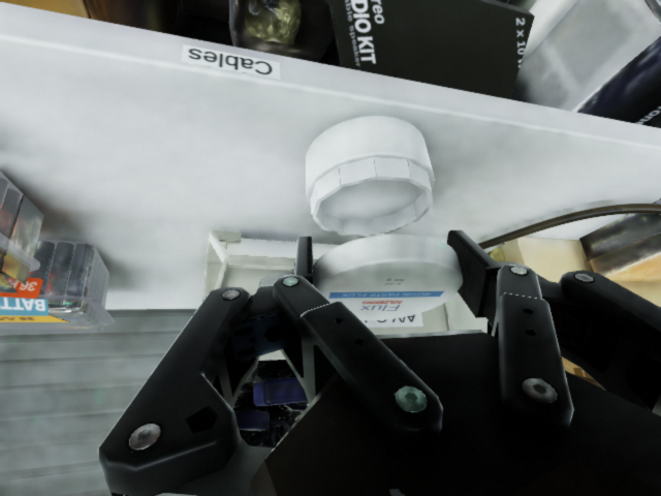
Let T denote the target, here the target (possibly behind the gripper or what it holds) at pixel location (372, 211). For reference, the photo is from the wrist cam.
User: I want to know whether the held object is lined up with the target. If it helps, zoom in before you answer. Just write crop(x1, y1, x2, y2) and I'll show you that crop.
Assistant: crop(280, 90, 510, 320)
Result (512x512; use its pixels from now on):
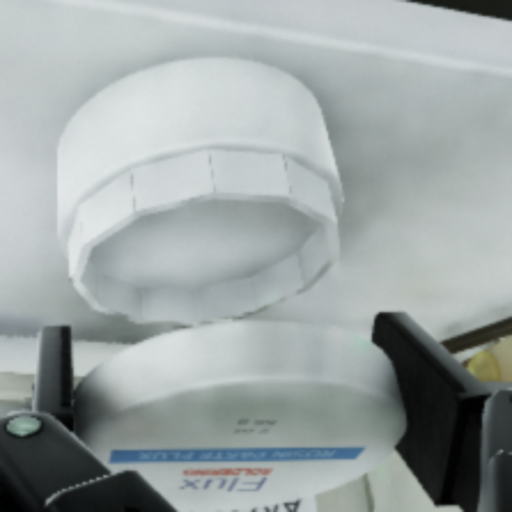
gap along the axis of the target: 29 mm
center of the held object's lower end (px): (227, 400)
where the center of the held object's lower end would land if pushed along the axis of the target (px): (209, 270)

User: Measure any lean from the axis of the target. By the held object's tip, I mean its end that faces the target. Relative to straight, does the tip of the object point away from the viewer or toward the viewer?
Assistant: away
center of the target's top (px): (205, 269)
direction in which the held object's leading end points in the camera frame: [-0.06, -0.86, 0.50]
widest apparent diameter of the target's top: 270 px
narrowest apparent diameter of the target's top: 127 px
